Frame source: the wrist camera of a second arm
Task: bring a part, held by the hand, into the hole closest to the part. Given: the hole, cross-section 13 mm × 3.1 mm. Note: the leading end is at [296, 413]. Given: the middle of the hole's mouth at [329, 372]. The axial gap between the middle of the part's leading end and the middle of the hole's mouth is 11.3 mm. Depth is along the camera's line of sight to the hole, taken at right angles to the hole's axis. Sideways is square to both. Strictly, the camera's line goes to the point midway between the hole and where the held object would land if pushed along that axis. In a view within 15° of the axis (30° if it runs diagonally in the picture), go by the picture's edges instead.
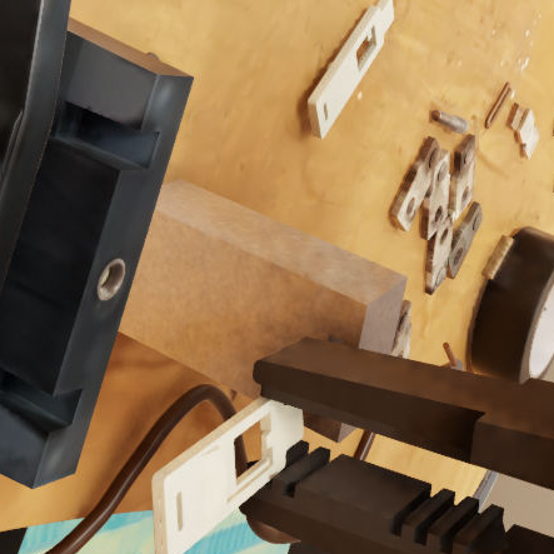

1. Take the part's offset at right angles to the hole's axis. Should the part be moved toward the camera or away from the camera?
toward the camera
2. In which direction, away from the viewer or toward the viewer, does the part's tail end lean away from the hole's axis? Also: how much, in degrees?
Toward, 0.7 degrees
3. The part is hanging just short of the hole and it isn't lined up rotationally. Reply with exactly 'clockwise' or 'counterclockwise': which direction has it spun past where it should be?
counterclockwise
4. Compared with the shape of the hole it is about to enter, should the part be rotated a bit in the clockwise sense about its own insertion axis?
Yes
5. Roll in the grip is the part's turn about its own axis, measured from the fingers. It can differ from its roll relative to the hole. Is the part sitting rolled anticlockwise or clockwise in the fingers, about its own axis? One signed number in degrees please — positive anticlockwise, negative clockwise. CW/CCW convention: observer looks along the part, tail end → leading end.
7.3
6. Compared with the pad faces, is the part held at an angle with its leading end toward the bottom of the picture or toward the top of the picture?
Up
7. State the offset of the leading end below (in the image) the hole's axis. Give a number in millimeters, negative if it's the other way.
2.1
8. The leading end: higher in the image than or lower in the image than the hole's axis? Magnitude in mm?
Lower, 2.1 mm
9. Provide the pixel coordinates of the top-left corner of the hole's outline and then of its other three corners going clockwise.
[329, 334], [344, 341], [329, 410], [314, 402]
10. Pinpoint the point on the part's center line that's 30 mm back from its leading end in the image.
[196, 492]
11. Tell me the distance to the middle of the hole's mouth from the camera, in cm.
24.2 cm
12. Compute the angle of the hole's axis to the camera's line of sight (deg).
35.8 degrees
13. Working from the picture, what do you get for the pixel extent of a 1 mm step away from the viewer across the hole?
4.8
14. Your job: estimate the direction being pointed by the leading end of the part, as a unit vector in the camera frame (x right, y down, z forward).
[0.50, -0.06, 0.86]
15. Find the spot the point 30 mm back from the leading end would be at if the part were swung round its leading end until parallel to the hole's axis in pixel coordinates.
[193, 492]
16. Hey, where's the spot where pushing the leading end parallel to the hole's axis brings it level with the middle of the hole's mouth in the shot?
[329, 388]
